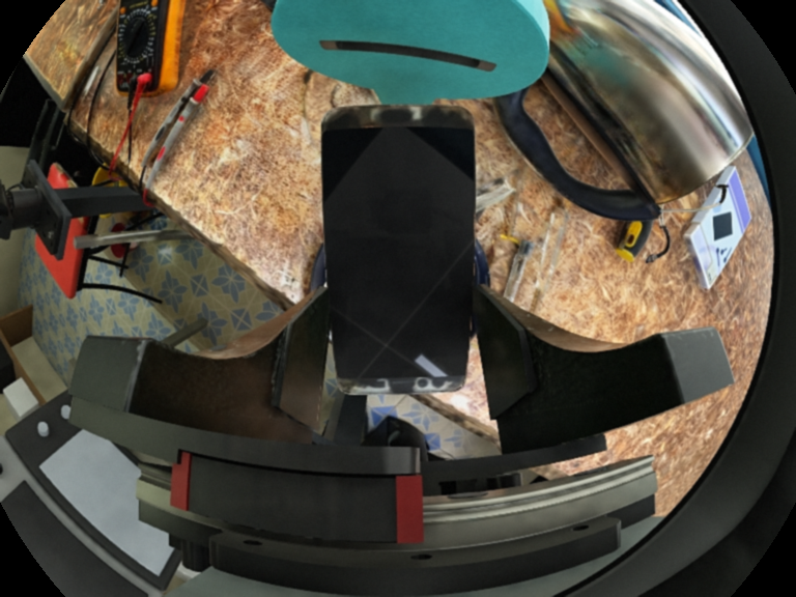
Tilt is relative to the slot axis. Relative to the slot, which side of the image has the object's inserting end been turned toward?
Left

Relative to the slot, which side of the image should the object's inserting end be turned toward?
Right

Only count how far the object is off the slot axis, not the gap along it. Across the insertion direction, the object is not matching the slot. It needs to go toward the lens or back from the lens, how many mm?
Back from the lens, 2.5 mm.

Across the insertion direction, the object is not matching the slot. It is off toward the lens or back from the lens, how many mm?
Toward the lens, 2.5 mm.

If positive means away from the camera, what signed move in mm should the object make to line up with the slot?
+2.5 mm
